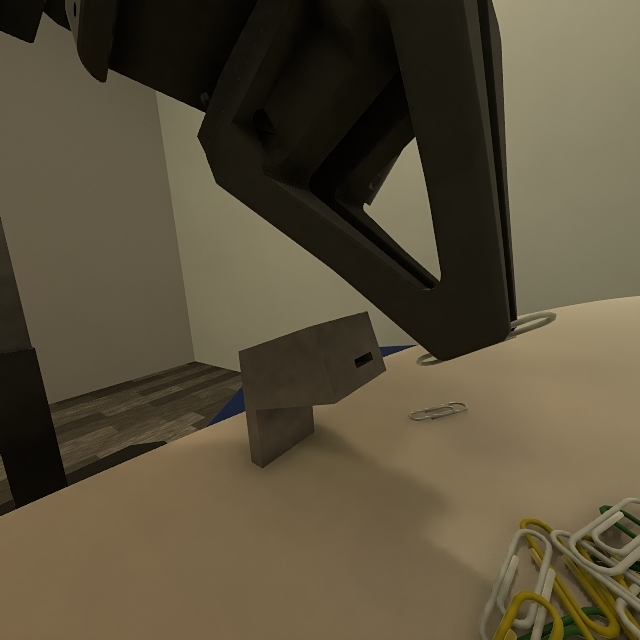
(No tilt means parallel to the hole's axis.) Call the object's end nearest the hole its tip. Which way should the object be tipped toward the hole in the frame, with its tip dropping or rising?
rising
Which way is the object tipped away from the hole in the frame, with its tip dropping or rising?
dropping
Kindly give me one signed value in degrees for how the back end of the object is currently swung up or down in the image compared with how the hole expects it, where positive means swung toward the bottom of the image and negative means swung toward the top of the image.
-10°
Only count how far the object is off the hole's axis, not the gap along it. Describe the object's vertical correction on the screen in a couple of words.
Move it up
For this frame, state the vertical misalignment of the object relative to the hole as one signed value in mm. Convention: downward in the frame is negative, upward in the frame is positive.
-4 mm
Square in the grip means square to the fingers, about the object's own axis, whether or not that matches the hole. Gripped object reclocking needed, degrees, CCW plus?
+22°
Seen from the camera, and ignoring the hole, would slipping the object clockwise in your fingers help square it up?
No
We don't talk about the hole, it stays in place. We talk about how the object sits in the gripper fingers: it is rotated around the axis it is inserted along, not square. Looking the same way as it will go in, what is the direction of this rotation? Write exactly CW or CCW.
CW
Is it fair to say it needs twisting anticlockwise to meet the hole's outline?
Yes
